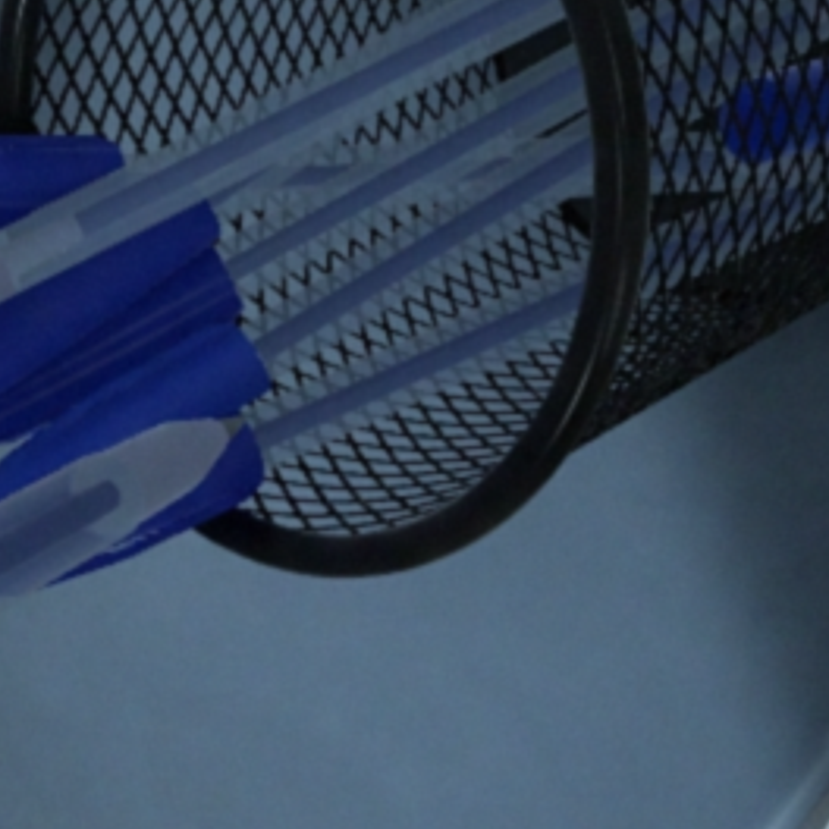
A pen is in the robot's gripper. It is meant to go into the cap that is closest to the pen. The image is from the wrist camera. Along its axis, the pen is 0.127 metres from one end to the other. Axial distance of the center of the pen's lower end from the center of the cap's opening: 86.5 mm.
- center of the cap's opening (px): (755, 120)
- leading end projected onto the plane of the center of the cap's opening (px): (750, 238)

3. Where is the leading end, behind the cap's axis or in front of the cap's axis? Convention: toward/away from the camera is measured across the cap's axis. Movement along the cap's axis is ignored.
behind

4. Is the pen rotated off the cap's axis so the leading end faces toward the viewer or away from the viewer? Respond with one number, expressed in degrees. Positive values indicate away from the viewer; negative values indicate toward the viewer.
15
